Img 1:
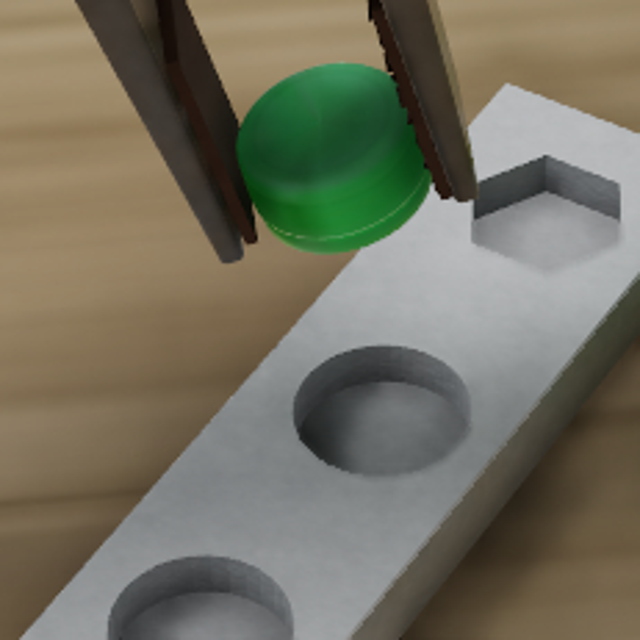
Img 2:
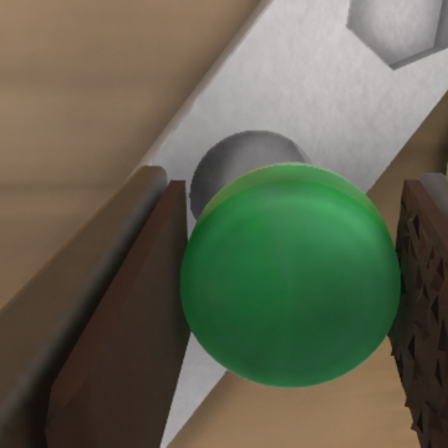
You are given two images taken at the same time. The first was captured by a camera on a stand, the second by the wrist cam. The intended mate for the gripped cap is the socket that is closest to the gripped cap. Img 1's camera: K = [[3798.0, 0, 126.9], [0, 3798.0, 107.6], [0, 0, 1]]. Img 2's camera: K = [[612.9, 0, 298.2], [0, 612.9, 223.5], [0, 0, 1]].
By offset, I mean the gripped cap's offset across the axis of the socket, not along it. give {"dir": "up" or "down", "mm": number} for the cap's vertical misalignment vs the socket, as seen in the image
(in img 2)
{"dir": "up", "mm": 3}

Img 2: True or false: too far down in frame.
False

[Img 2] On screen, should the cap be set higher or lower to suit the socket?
lower

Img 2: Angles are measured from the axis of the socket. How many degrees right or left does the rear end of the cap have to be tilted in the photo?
14° right.

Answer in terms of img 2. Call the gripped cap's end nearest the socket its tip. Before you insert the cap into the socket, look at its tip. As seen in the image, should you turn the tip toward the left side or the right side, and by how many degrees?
The left side, 14 degrees

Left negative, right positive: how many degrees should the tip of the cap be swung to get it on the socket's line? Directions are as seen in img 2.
-14°

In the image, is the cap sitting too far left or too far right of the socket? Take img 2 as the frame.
Left
